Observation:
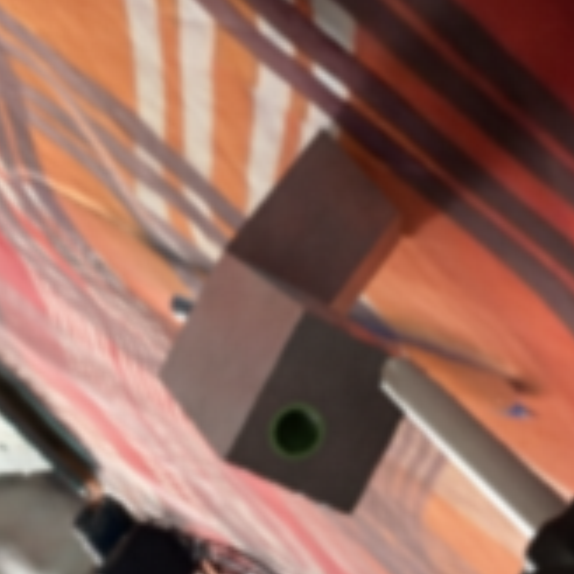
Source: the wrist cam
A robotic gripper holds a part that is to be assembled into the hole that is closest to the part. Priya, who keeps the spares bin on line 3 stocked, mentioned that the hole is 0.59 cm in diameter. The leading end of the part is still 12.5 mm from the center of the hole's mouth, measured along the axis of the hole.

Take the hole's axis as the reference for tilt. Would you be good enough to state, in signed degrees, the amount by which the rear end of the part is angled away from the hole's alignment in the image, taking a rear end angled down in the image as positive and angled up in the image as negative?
+8°
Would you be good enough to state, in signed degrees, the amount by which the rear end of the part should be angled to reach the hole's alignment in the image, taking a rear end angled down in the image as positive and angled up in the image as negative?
-8°
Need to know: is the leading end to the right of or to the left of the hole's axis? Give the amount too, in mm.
Right, 7.6 mm
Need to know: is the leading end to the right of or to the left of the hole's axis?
Right
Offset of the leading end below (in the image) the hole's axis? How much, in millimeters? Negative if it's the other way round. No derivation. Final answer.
-11.2
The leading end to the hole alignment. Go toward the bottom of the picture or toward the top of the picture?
Down
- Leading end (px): (388, 363)
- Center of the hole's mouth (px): (296, 431)
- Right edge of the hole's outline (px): (319, 428)
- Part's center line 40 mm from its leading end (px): (563, 534)
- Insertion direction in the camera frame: [-0.45, -0.19, 0.87]
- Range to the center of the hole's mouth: 16.3 cm
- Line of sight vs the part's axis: 33 deg
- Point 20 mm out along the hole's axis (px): (352, 486)
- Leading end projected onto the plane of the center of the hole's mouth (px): (351, 337)
